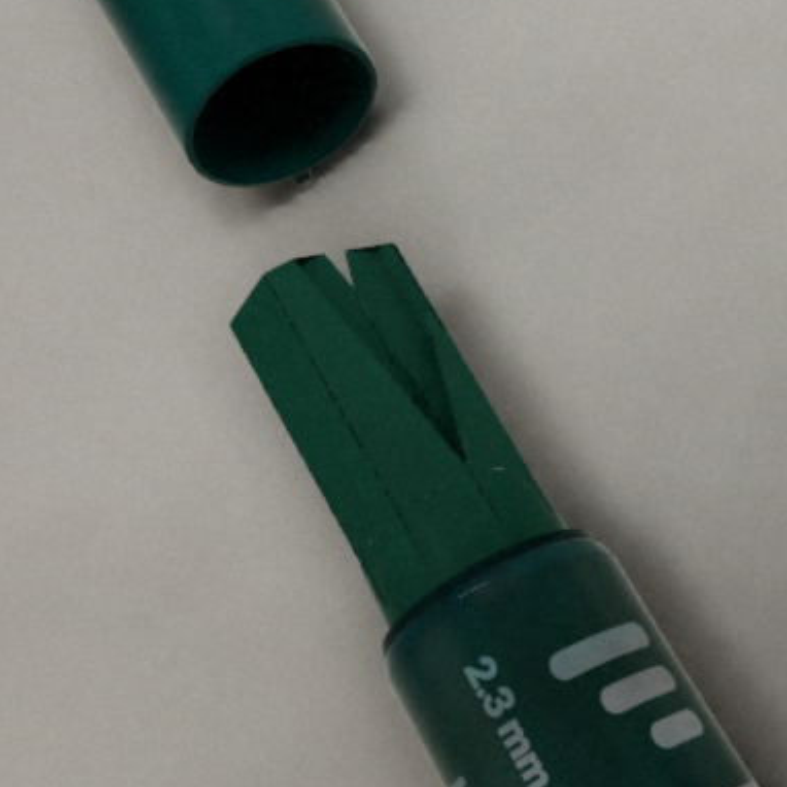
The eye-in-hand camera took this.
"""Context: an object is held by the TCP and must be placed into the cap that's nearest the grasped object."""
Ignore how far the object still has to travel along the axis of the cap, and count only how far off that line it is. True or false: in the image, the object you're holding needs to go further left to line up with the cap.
False

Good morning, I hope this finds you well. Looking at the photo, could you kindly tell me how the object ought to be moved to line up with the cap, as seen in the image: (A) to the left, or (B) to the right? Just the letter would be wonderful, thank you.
B

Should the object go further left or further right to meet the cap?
right

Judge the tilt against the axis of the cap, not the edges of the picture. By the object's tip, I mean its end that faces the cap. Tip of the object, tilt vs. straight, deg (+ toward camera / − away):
-3.0°

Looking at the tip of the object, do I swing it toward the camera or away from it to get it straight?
Toward

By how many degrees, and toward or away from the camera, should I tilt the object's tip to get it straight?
3.0 degrees, toward the camera.

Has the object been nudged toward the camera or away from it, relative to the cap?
Toward it

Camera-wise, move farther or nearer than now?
Farther

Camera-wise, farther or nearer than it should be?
Nearer
